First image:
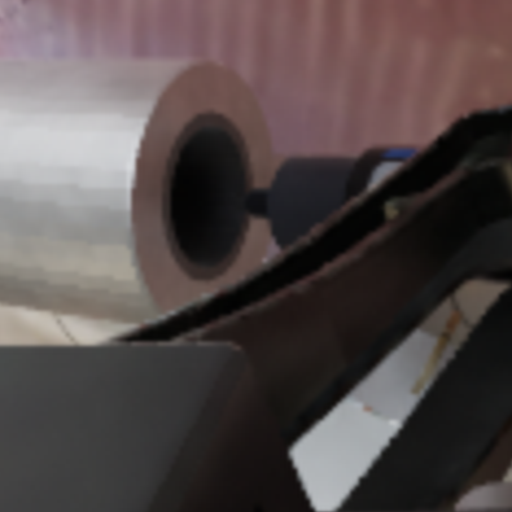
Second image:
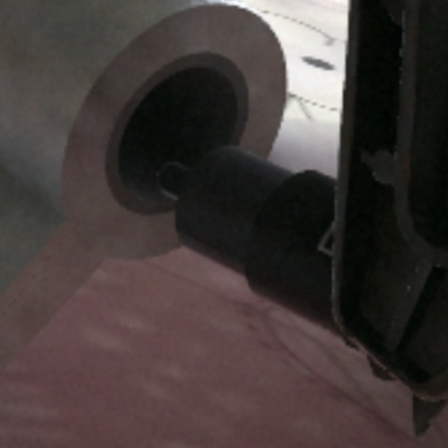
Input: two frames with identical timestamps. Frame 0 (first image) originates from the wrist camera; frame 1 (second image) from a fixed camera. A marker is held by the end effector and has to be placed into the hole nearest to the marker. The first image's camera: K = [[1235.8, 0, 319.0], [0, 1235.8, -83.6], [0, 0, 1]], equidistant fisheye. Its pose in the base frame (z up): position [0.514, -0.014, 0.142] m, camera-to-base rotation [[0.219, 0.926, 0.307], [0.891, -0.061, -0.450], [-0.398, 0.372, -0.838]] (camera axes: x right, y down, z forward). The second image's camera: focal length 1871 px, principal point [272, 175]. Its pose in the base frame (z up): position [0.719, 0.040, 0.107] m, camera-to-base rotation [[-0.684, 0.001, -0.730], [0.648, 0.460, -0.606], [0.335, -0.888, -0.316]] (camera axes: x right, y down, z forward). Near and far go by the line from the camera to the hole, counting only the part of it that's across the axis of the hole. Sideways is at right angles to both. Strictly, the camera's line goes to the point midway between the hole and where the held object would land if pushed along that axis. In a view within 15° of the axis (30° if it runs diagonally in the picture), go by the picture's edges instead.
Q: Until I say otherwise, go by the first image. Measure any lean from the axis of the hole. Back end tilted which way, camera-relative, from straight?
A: Toward the camera.
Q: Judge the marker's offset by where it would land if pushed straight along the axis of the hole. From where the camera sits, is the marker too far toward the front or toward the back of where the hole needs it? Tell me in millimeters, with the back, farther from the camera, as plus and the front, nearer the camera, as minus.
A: +5 mm
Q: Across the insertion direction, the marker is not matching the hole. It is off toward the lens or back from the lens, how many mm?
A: Back from the lens, 5 mm.
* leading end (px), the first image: [246, 202]
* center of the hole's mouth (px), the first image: [210, 196]
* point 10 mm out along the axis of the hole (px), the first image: [288, 201]
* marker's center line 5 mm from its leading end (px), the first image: [281, 204]
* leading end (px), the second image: [161, 173]
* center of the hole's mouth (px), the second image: [179, 135]
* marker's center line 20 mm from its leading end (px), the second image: [305, 242]
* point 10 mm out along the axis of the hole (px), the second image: [239, 178]
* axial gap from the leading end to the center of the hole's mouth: 2 mm
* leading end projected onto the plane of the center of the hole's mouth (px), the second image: [148, 164]
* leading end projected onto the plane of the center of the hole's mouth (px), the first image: [230, 201]
